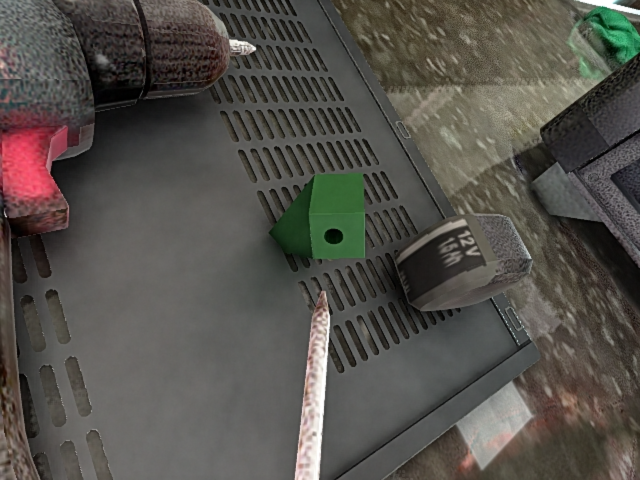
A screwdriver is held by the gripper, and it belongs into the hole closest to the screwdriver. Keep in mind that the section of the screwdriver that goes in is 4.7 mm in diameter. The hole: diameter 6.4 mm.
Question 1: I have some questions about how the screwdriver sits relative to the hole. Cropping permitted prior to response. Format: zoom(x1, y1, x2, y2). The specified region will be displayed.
zoom(220, 170, 470, 420)
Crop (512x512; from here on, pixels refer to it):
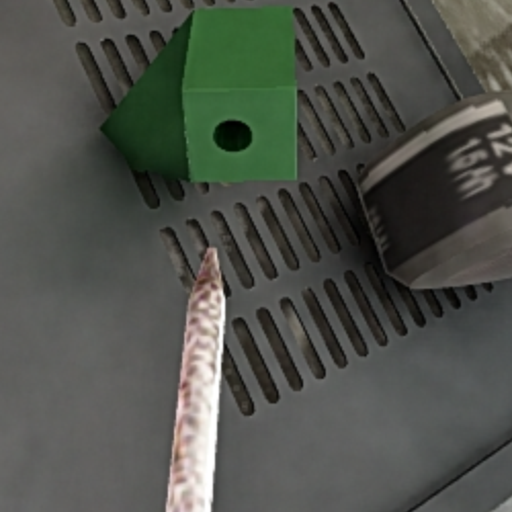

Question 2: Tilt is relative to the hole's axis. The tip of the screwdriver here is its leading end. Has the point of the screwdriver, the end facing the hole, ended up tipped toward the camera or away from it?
Toward the camera

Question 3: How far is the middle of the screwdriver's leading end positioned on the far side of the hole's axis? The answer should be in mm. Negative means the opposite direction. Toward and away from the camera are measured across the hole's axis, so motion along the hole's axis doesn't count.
0

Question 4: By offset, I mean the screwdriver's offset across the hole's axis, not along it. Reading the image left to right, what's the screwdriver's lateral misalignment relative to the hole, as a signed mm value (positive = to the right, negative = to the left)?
-2 mm

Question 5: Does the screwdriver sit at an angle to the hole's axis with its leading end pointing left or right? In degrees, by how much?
0 deg
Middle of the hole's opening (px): x=232, y=136
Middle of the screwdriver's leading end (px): x=211, y=249
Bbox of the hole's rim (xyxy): [213, 119, 252, 152]
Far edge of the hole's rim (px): x=231, y=152
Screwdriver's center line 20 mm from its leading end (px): x=200, y=375
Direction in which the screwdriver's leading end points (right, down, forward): [0.08, -0.67, 0.74]
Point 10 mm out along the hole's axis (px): x=230, y=174
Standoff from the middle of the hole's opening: 27 mm
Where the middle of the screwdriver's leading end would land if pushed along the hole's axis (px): x=220, y=137
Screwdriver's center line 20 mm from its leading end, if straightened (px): x=202, y=364
